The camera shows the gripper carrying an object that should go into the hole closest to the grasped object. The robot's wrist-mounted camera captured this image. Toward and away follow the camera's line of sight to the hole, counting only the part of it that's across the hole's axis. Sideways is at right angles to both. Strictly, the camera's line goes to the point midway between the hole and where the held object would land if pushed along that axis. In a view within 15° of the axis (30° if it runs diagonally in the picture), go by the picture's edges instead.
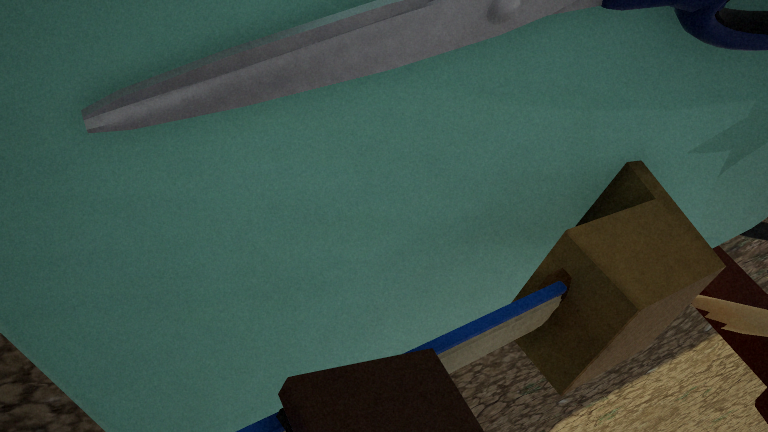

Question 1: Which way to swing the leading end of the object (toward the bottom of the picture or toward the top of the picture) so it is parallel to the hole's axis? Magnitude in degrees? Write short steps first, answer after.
Leading end at [552, 301]
30 mm back along its center line: [460, 346]
If it were straight, that would be at [458, 343]
The difference has a component of 4.2 px toward the bottom of the picture
At about 5.34 px/mm, that's 4.2 / 5.34 = 0.8 mm
Its back end leans asin(0.8 / 30) = 2° that way, so its leading end points toward the top of the picture
So: down, 2°
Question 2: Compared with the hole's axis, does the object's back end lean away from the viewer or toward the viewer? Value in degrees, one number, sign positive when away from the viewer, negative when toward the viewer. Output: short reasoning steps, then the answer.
If it were straight, the object would be seen about 40° from end-on
It's seen about 40° from end-on
Its back end leans 40 - 40 = 0°
So: 0
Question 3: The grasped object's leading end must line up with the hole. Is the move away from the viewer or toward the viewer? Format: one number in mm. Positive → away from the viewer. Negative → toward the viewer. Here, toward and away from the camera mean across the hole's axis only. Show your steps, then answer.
Leading end at [552, 301], hole at [550, 293]
Gap along the axis ≈ 0.8 mm
Pushed straight in, it lands at [554, 300]
Its miss has a component of 0.8 px toward the viewer
Scale that way ≈ 3.57 px/mm
Offset = 0.8 / 3.57 = 0.2 mm
So: +0.2
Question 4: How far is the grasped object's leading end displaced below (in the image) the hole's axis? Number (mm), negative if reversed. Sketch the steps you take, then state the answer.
Leading end at [552, 301], hole at [550, 293]
Gap along the axis ≈ 0.8 mm
Pushed straight in, it lands at [554, 300]
Its miss has a component of 7.9 px toward the bottom of the picture
Scale that way ≈ 4.69 px/mm
Offset = 7.9 / 4.69 = 1.7 mm
So: +1.7
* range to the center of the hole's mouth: 17.5 cm
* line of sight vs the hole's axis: 40°
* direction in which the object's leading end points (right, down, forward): [0.72, -0.21, 0.66]
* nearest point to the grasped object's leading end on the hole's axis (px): [548, 294]
